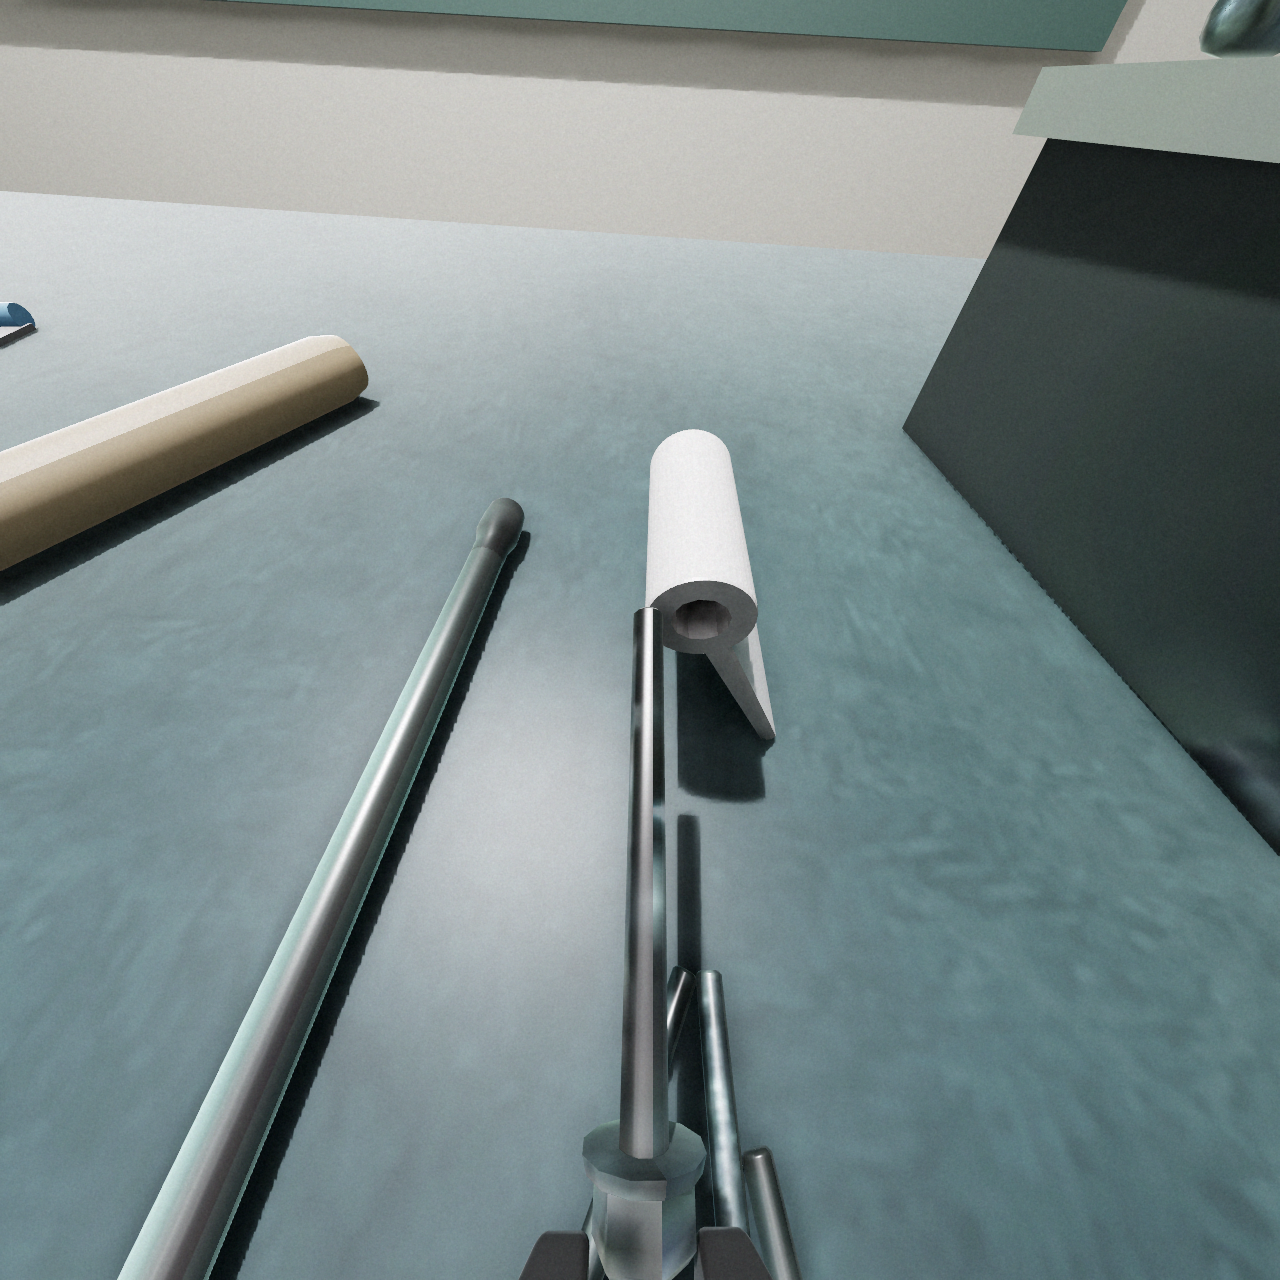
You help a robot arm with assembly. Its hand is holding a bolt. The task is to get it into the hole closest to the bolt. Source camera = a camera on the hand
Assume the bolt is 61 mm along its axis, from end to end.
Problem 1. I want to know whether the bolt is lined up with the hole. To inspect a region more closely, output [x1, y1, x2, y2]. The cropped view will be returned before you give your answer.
[470, 420, 860, 810]
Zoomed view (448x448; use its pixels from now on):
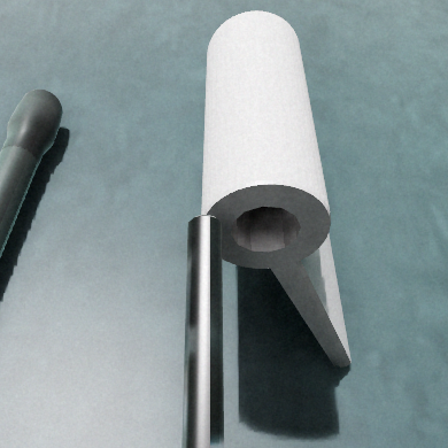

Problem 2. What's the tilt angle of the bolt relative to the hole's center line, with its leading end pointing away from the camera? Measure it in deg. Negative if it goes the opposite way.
-9.9

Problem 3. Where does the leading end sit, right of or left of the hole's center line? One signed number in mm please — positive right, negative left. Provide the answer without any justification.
-8.1

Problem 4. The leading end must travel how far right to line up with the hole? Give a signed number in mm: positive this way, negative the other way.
8.1

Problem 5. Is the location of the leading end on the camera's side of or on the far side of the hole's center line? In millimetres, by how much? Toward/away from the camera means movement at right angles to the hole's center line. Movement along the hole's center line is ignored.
6.7 mm to the camera's side

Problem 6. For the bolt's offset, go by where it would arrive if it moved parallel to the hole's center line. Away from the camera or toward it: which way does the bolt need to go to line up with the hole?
away

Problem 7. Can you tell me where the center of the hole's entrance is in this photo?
[265, 230]

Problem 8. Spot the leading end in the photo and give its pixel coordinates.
[204, 221]

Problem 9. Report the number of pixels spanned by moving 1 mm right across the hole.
7.1

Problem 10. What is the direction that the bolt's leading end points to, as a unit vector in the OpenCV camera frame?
[0.02, -0.87, 0.48]

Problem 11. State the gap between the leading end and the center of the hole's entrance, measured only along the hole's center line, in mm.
4.1

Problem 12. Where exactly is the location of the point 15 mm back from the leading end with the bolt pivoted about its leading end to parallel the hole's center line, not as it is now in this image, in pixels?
[201, 324]

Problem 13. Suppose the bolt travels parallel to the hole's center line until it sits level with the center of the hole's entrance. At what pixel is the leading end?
[205, 198]
